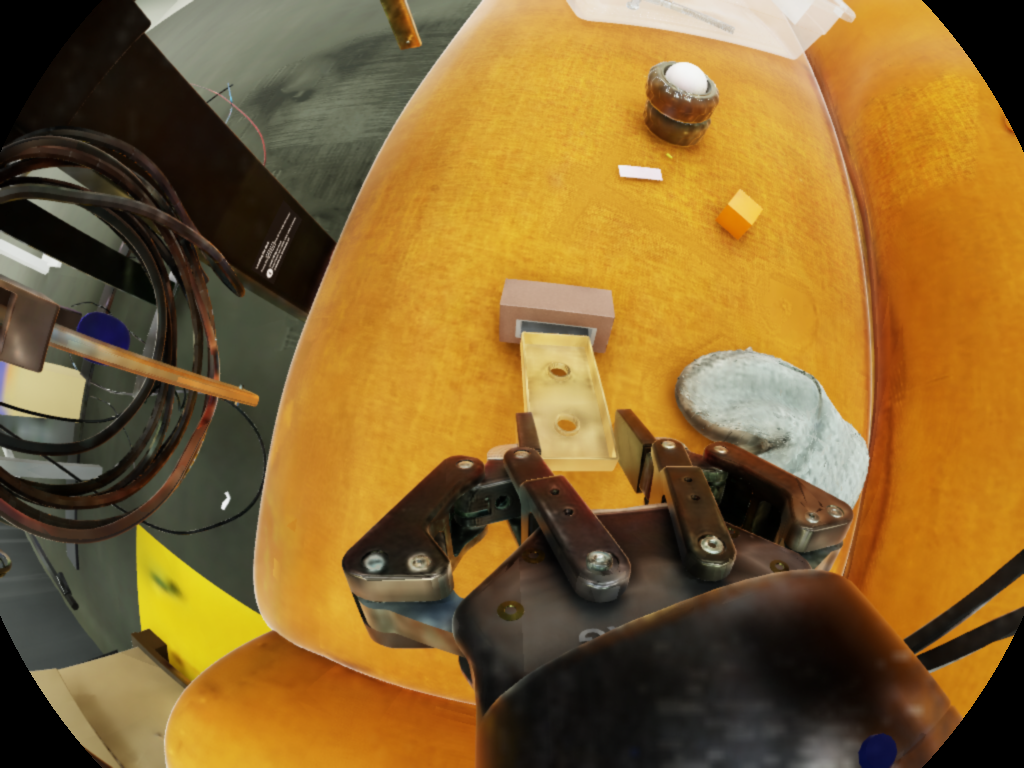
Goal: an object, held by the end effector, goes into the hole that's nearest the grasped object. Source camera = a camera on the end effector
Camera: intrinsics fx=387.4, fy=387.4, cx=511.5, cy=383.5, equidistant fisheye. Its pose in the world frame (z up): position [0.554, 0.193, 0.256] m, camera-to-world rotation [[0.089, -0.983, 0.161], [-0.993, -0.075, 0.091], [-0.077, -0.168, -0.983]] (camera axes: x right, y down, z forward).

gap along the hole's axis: 8.3 mm
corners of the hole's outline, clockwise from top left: (520, 320), (592, 328), (589, 344), (519, 336)
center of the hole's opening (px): (555, 332)
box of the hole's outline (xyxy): [519, 320, 592, 344]
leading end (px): (554, 339)
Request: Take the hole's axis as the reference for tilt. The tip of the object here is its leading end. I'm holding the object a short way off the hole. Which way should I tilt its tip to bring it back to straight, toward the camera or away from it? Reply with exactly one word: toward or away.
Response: toward
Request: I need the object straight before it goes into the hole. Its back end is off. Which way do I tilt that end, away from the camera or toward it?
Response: Away from the camera.
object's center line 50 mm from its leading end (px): (564, 402)
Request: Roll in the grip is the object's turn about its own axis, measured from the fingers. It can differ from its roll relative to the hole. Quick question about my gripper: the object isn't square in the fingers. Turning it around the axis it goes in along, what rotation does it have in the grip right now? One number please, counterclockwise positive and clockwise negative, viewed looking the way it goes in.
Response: -4°
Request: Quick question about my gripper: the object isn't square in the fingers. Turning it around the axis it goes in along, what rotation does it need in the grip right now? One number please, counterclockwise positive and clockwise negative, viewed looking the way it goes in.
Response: 4°
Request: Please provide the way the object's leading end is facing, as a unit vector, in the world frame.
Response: [0.80, 0.14, -0.58]
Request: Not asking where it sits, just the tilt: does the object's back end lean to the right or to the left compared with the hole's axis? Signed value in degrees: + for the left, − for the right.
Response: -8
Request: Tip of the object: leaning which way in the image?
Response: Left
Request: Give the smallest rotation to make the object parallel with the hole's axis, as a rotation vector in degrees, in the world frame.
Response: [-4, -4, -7]
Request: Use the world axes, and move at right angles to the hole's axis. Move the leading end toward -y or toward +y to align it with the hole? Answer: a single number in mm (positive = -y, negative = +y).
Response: +0.3
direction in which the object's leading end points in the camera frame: [-0.02, -0.70, 0.71]
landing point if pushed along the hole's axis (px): (555, 330)
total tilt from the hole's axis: 9°
